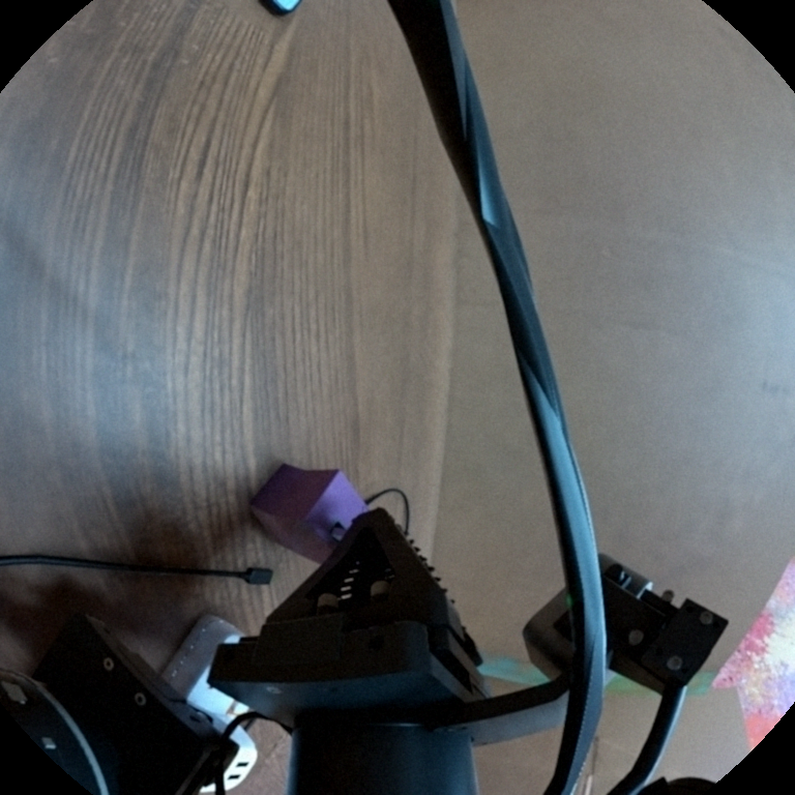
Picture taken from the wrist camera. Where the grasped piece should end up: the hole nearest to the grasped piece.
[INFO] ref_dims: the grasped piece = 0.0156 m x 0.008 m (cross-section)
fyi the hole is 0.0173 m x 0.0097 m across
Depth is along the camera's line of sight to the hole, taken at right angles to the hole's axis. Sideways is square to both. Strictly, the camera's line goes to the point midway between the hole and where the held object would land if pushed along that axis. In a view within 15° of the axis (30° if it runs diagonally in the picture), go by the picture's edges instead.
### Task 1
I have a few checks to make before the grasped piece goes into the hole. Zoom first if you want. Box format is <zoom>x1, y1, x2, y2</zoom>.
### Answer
<zoom>290, 470, 400, 580</zoom>
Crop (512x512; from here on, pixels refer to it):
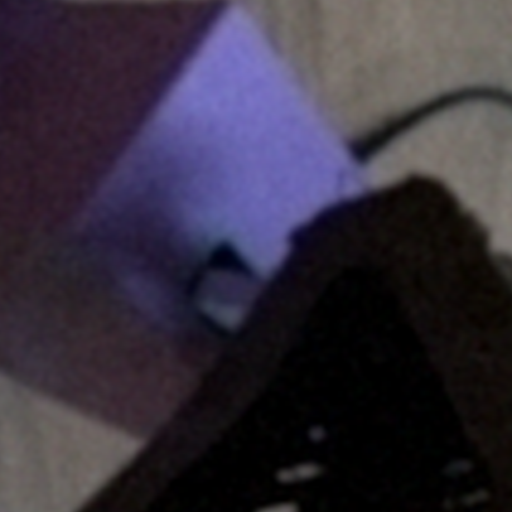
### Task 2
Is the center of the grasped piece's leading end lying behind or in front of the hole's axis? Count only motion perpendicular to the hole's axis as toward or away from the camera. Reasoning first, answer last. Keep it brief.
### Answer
Leading end at x=231, y=308, hole at x=241, y=307
Gap along the axis ≈ 1.4 mm
Pushed straight in, it lands at x=222, y=306
Its miss has a component of 19.0 px toward the viewer
Scale that way ≈ 5.89 px/mm
Offset = 19.0 / 5.89 = 3.2 mm
So: In front
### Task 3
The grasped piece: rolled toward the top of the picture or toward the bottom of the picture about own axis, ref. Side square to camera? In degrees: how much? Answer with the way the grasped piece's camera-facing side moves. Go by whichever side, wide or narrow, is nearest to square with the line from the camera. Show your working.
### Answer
Across its leading end, its midline runs from x=224, y=324 to x=237, y=291
Square to the camera, that would run from x=228, y=326 to x=233, y=289
So it's rolled about 21° toward the top of the picture
So: 21 deg up
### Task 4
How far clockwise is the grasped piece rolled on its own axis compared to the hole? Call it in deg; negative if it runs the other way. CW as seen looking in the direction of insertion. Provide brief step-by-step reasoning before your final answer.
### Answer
Across its leading end, its midline runs from x=224, y=324 to x=237, y=291
Matched to the hole, that would run from x=222, y=322 to x=240, y=293
So it's rolled about 11° anticlockwise
So: -11
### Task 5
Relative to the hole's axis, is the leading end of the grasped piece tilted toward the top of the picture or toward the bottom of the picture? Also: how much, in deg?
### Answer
0 deg
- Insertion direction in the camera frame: [-0.82, 0.16, 0.56]
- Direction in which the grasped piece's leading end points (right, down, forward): [-0.82, 0.16, 0.55]
